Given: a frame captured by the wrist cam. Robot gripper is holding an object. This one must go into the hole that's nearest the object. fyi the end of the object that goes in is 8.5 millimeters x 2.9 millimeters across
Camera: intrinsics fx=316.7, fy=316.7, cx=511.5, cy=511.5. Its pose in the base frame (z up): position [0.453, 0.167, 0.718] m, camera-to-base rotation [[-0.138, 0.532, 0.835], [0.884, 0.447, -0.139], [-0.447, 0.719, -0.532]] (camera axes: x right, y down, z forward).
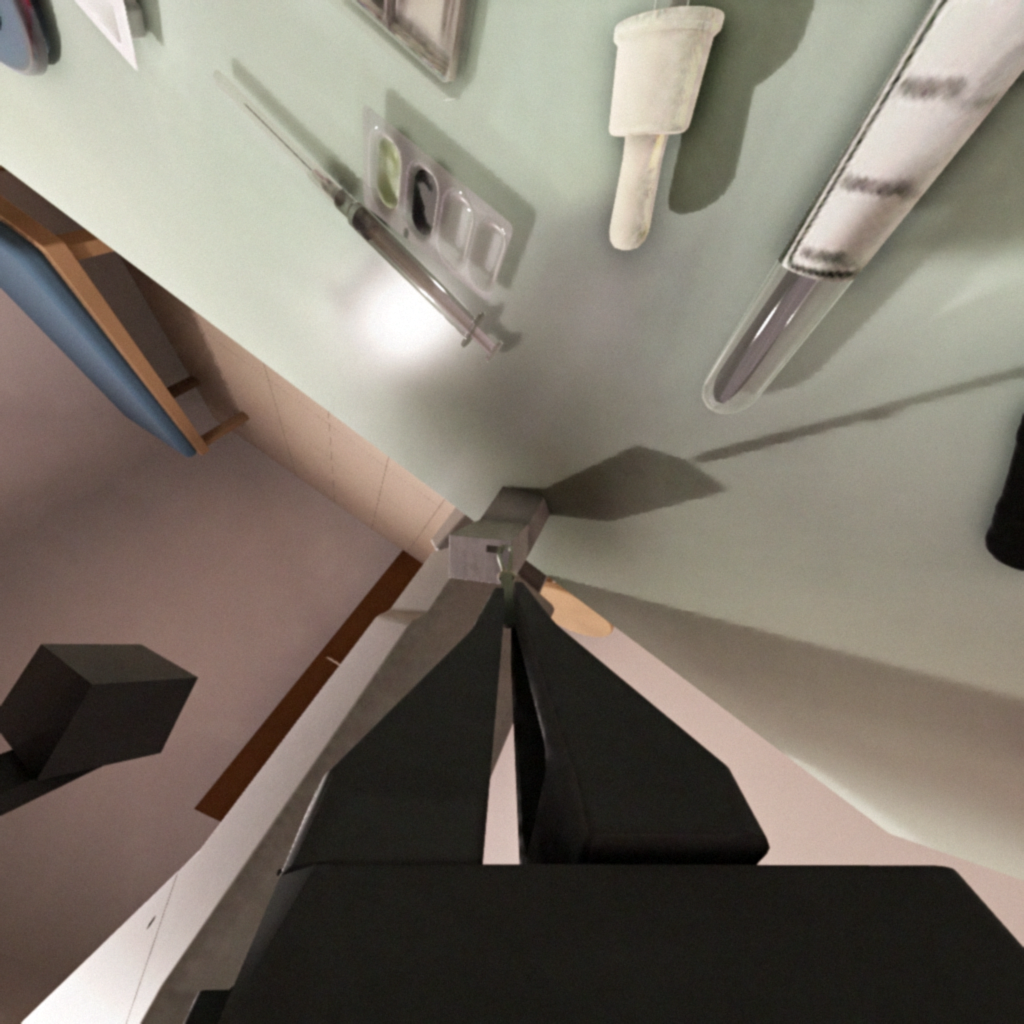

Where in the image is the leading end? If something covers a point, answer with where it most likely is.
[504, 547]

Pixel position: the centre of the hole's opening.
[494, 549]

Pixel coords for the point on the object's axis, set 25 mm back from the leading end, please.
[505, 562]

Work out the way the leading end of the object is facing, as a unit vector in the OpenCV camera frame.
[-0.04, -0.18, 0.98]

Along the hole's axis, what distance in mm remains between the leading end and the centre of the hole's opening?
2 mm

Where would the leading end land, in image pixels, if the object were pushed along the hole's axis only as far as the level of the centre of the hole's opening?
[505, 546]

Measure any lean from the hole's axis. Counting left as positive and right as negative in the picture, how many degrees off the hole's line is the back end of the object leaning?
-15°

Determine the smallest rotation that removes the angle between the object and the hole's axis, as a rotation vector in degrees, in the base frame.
[10, 4, 10]

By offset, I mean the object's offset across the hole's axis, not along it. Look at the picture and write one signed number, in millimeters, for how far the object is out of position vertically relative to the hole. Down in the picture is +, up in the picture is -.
-2 mm

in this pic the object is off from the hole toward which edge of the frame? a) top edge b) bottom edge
a

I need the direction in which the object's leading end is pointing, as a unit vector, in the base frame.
[0.73, -0.25, -0.63]

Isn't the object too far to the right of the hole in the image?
Yes

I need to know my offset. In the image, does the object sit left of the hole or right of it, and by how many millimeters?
Right of it, 6 mm

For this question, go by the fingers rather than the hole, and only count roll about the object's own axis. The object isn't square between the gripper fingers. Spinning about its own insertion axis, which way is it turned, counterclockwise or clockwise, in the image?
counterclockwise

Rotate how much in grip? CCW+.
-8°

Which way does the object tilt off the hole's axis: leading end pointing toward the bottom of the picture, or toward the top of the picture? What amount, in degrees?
2° up

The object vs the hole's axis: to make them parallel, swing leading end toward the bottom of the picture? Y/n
yes

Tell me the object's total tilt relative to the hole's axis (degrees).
15
